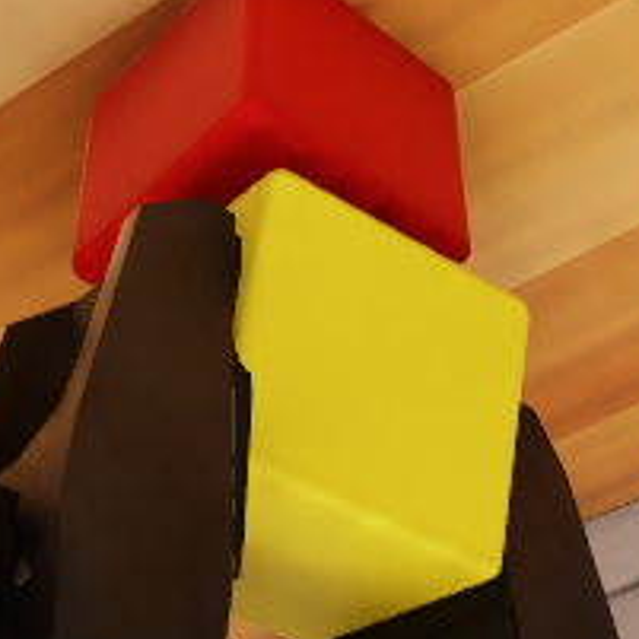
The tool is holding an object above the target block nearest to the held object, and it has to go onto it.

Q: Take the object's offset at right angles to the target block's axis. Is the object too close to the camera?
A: Yes.
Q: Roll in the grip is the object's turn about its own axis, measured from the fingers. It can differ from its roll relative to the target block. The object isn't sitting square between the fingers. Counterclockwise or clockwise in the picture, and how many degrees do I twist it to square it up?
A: Clockwise, 6°
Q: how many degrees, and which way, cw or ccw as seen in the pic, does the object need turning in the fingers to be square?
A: 6° cw
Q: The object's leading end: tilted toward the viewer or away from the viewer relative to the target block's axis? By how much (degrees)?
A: 13° toward
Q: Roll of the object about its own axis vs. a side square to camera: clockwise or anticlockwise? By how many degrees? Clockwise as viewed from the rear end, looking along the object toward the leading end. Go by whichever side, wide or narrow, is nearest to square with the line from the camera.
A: 30° clockwise
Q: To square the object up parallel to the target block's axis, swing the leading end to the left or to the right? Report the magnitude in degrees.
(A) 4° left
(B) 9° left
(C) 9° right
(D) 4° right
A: B
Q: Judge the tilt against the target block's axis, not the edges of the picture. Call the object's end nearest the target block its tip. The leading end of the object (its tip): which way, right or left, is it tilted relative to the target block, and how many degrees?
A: Right, 9°
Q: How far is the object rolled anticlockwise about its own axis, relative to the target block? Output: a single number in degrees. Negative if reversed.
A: +6
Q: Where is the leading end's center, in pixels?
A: (321, 293)
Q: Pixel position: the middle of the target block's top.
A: (271, 269)
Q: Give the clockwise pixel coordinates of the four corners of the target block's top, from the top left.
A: (64, 278), (252, 104), (478, 260), (287, 406)
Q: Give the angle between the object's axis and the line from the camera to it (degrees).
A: 58
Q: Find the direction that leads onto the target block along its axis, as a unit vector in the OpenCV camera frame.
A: [-0.04, -0.77, 0.64]
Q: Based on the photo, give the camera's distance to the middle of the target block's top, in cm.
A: 16.9 cm
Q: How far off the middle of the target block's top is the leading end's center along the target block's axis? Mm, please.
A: 6 mm
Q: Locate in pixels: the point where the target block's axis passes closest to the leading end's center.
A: (271, 312)
